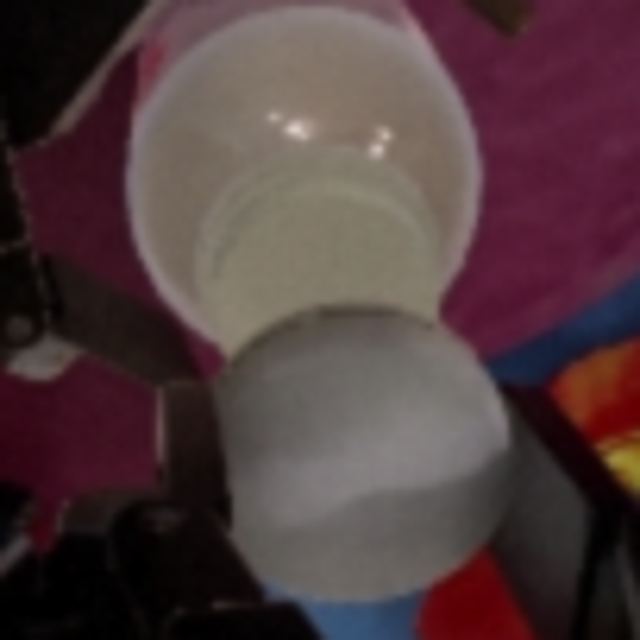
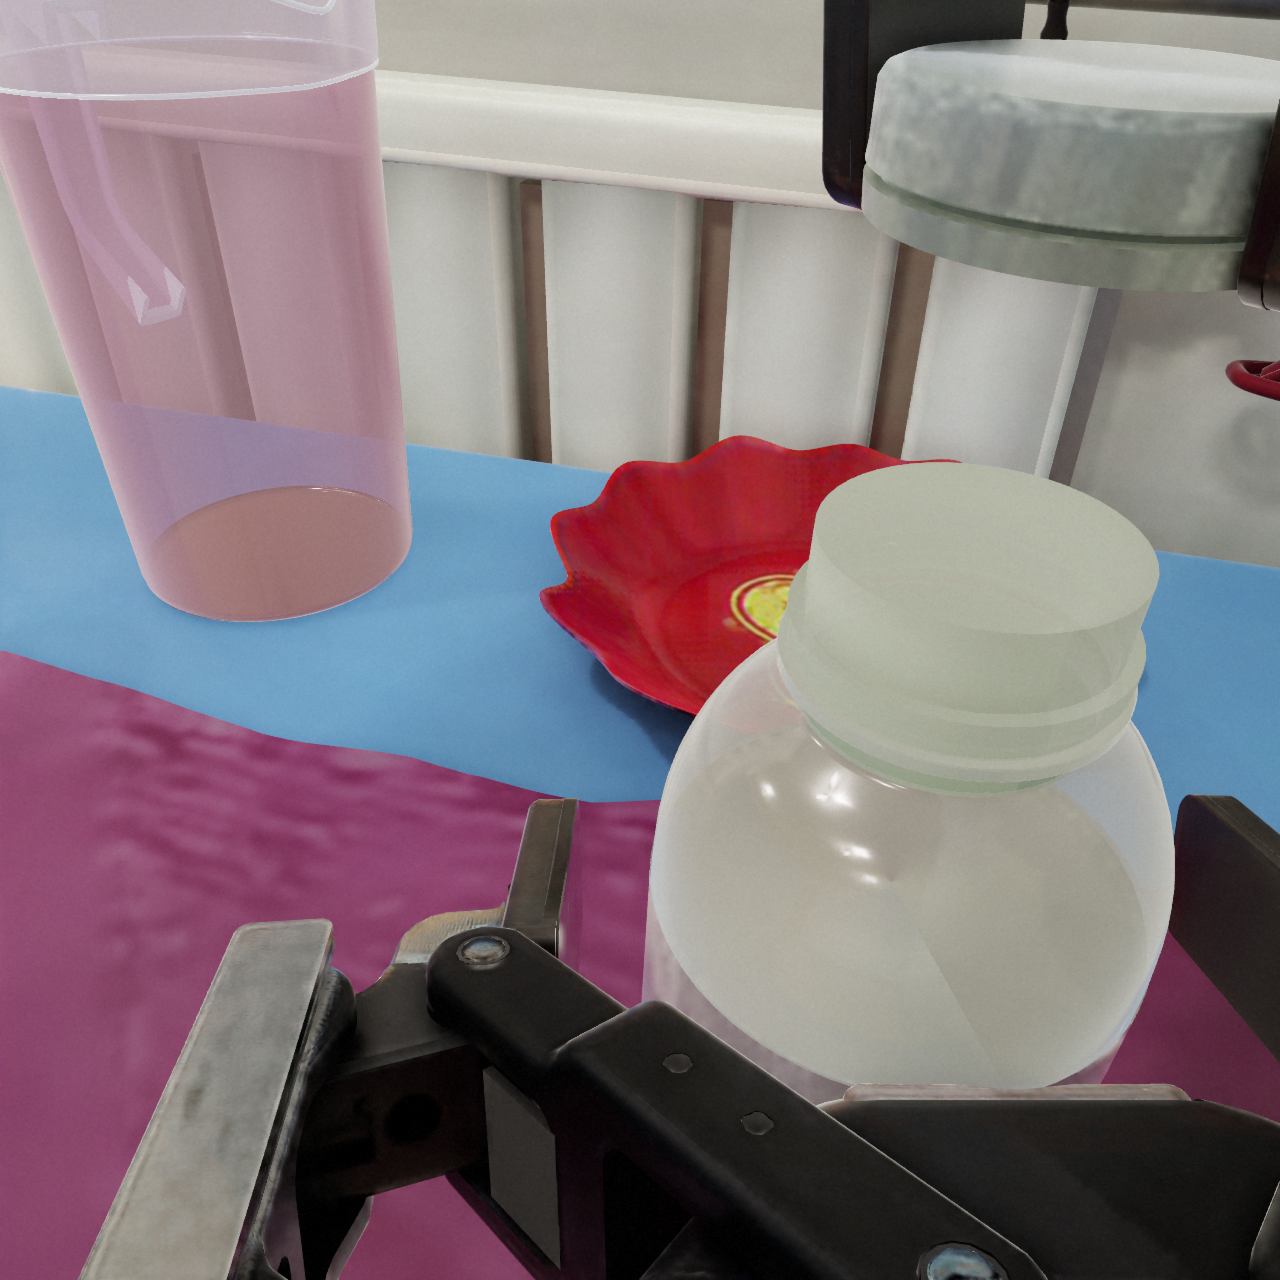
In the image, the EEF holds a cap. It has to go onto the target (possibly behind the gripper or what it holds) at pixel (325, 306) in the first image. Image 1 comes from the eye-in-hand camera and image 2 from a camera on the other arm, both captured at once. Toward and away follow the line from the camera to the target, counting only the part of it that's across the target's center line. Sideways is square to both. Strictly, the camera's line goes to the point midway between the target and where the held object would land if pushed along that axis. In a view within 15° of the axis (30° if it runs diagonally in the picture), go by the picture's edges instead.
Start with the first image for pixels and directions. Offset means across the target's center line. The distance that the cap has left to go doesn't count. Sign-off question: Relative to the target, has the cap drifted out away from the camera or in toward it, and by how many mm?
Out away from the camera, 3.1 mm
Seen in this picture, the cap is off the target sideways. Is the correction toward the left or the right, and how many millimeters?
Toward the right, 1.6 mm
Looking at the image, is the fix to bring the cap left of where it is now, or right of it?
The fix is to bring it right.
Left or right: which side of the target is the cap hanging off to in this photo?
left
